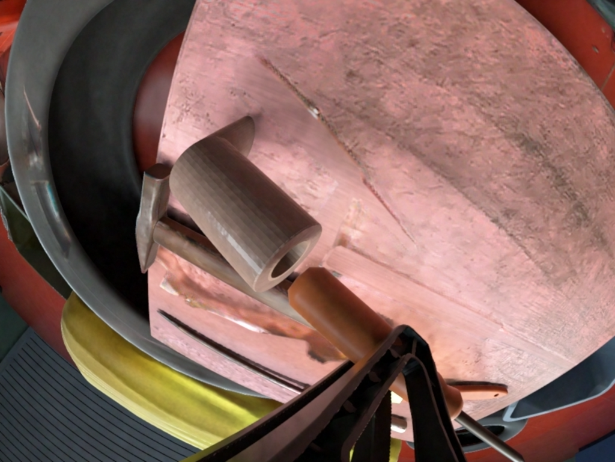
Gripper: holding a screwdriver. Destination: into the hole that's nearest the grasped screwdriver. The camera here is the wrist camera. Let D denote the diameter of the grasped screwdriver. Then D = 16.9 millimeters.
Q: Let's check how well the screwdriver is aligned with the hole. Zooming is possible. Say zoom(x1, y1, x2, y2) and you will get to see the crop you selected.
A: zoom(210, 170, 450, 410)
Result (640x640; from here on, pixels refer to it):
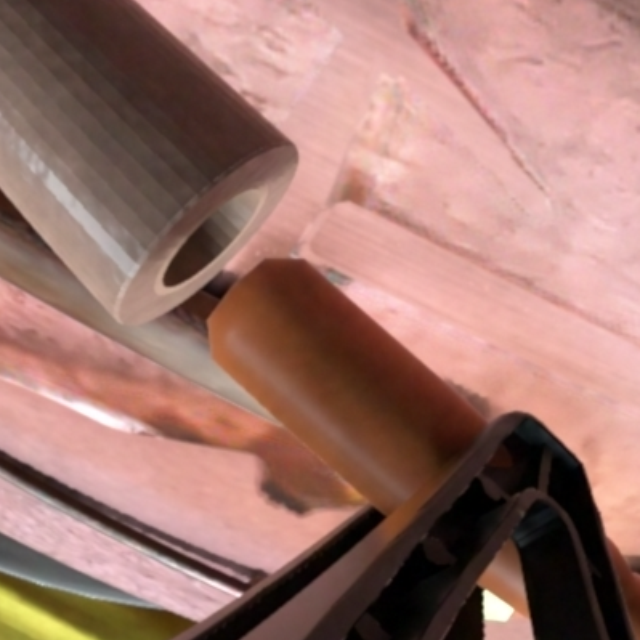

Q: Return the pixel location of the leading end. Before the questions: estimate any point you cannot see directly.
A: [232, 285]

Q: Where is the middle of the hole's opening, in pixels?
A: [212, 239]

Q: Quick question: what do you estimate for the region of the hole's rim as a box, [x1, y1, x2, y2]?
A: [162, 189, 260, 287]

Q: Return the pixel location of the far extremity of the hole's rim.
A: [223, 251]

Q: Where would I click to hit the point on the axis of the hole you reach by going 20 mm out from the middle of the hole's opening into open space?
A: [318, 343]

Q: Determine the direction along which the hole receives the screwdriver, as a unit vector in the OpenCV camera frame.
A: [-0.70, -0.66, 0.28]

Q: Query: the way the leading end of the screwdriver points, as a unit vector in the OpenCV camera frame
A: [-0.74, -0.67, 0.06]

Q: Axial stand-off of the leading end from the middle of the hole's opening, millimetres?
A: 9 mm

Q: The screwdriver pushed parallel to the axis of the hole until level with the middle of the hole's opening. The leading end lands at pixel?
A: [180, 233]

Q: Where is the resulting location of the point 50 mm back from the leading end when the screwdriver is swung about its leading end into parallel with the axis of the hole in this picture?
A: [540, 578]

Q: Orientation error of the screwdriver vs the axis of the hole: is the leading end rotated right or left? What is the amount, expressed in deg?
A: left, 2°

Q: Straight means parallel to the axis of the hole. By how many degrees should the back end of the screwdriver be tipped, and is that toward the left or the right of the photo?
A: 2°, toward the left.

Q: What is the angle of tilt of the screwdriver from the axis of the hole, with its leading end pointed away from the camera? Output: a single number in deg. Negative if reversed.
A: -13

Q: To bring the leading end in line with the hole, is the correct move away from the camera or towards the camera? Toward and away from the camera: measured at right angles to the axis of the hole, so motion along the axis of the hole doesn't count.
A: away

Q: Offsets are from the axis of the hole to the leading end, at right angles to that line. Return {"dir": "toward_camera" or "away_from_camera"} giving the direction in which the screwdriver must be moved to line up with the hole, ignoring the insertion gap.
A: {"dir": "away_from_camera"}
